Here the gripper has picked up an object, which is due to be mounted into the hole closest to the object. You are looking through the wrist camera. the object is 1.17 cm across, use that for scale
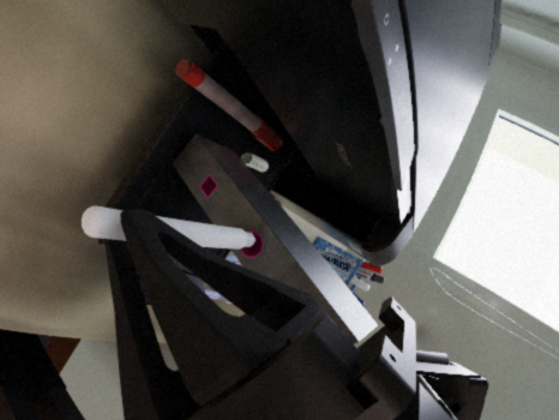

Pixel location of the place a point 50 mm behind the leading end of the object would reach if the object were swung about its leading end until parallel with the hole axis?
[202, 234]
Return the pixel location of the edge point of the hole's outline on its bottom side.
[250, 256]
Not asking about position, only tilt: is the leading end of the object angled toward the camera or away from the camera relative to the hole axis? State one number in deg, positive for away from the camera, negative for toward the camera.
0
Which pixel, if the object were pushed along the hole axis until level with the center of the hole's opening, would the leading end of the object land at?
[255, 240]
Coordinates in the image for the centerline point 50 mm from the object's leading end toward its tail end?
[202, 235]
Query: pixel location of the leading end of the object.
[254, 240]
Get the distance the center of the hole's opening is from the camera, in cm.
22.2 cm
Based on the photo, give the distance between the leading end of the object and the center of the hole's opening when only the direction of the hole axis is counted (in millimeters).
0.9 mm
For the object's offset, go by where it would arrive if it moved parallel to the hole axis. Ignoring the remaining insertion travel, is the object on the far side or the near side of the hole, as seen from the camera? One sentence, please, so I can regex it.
It is on the near side.
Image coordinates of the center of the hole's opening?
[251, 244]
